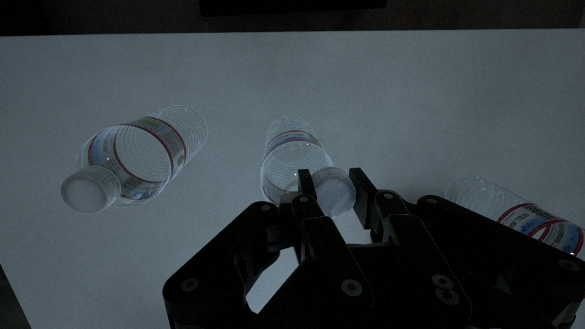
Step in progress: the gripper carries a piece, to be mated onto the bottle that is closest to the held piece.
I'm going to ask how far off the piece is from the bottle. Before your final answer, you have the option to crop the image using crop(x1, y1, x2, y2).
crop(240, 70, 400, 230)
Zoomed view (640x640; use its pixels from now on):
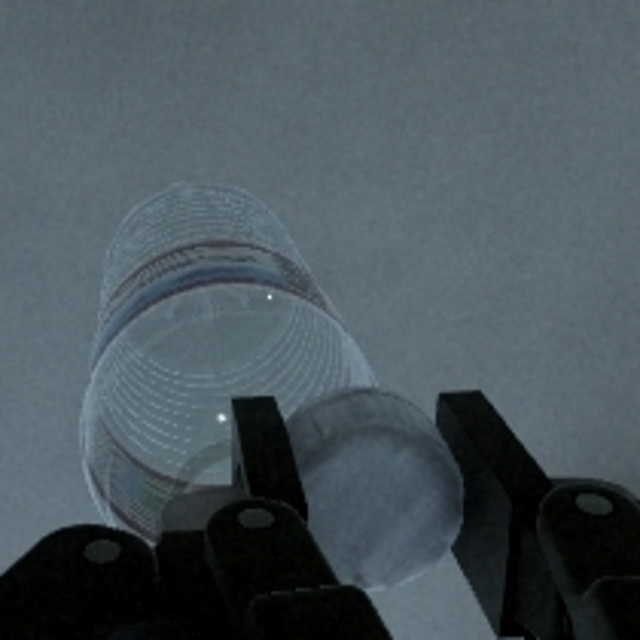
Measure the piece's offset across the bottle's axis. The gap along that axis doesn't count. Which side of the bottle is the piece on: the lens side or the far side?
the lens side
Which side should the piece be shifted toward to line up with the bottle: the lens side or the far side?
the far side
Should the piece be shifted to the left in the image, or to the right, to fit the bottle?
It should be shifted to the left.
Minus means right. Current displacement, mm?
-19.6 mm
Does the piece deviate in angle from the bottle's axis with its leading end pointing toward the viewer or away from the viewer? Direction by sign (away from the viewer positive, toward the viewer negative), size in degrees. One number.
-1
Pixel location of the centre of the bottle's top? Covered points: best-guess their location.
(248, 515)
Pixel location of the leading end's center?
(356, 469)
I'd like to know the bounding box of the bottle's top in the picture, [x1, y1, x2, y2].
[165, 439, 331, 587]
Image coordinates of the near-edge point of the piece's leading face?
(333, 389)
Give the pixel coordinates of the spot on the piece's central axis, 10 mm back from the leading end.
(368, 497)
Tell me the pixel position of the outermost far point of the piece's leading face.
(377, 544)
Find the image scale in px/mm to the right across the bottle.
5.6
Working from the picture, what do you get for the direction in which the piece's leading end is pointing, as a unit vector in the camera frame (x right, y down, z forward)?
[-0.05, -0.35, 0.93]
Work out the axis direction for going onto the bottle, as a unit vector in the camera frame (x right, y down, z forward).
[-0.06, -0.34, 0.94]
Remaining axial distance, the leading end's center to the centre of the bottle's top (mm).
18.4 mm
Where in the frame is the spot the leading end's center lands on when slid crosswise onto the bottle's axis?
(258, 566)
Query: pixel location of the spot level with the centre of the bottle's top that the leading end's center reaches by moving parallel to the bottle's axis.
(337, 425)
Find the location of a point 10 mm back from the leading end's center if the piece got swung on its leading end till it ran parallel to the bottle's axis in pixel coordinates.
(368, 496)
